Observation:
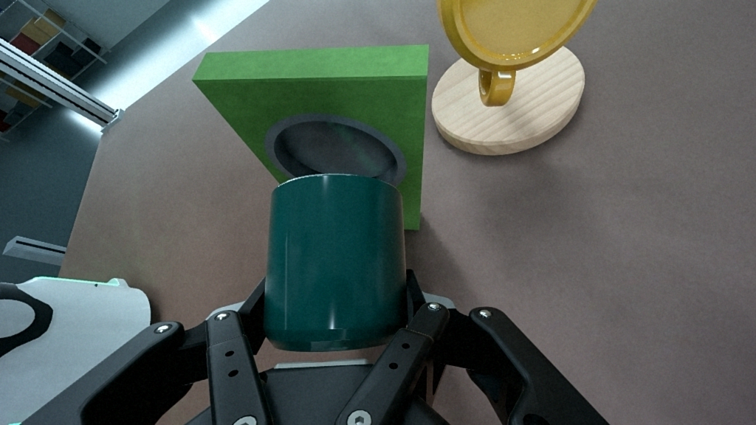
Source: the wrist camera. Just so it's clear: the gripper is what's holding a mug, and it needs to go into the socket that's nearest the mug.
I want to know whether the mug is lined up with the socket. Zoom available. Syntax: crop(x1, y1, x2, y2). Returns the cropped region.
crop(70, 20, 470, 420)
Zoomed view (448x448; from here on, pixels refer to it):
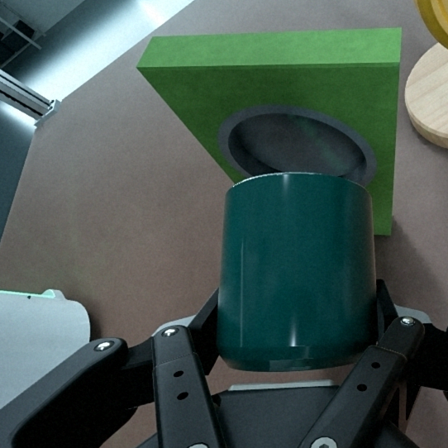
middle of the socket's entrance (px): (298, 162)
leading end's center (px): (300, 201)
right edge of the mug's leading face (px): (368, 204)
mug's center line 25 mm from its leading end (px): (300, 250)
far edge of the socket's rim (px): (293, 192)
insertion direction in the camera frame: [0.11, -0.91, 0.41]
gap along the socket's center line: 26.7 mm
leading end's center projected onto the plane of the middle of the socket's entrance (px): (308, 158)
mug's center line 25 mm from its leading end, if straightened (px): (291, 248)

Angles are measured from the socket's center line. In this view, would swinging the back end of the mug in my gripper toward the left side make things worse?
No

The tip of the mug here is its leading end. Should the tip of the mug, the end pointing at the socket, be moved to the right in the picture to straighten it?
Yes

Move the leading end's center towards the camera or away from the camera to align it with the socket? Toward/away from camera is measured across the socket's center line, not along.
away

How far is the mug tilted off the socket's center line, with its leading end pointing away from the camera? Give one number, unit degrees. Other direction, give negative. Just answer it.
-5
